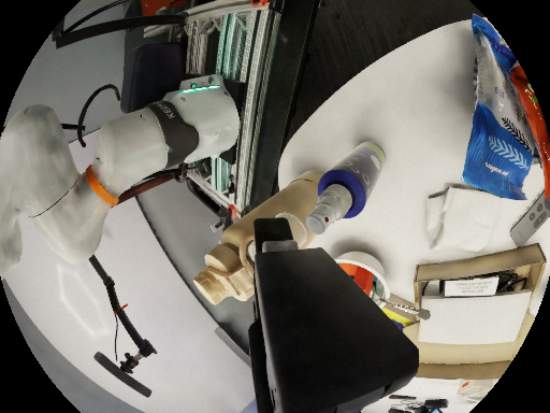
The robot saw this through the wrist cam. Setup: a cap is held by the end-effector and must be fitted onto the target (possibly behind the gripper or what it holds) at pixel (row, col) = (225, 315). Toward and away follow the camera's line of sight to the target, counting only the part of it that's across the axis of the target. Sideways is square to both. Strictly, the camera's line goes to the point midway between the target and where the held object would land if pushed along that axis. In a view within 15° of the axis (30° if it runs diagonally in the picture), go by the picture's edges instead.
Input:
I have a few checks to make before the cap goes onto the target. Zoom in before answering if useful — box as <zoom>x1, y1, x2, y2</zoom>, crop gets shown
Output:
<zoom>240, 170, 350, 280</zoom>
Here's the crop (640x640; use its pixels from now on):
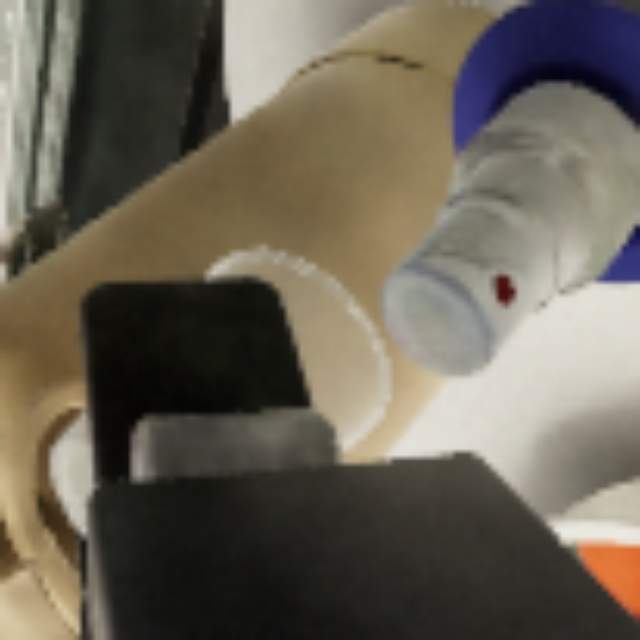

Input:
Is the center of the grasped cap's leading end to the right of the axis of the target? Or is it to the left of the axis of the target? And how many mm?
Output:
11.0 mm left
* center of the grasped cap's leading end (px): (294, 346)
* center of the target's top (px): (436, 324)
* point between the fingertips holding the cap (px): (164, 384)
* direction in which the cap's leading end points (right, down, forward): [0.60, -0.47, 0.65]
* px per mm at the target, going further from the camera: 5.5
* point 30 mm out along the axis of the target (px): (309, 465)
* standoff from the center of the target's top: 16.9 mm
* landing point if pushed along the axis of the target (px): (365, 276)
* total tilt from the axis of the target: 1 deg
